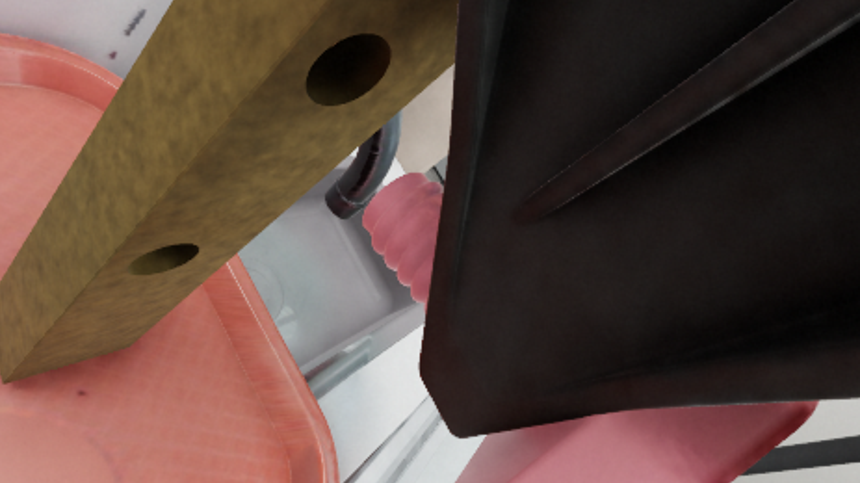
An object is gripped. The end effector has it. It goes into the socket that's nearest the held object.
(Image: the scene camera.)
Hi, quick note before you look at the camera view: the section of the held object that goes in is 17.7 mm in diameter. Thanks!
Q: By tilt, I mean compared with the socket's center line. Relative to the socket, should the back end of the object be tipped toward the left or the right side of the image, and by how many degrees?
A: Toward the left side, 10.8 degrees
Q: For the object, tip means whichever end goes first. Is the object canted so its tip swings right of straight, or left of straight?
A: Left
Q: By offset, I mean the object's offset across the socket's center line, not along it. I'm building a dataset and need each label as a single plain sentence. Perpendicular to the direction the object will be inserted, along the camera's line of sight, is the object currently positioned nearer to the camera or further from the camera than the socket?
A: It is positioned further from the camera.
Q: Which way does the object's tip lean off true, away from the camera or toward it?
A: Away
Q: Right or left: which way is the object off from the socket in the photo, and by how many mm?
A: Left, 5 mm
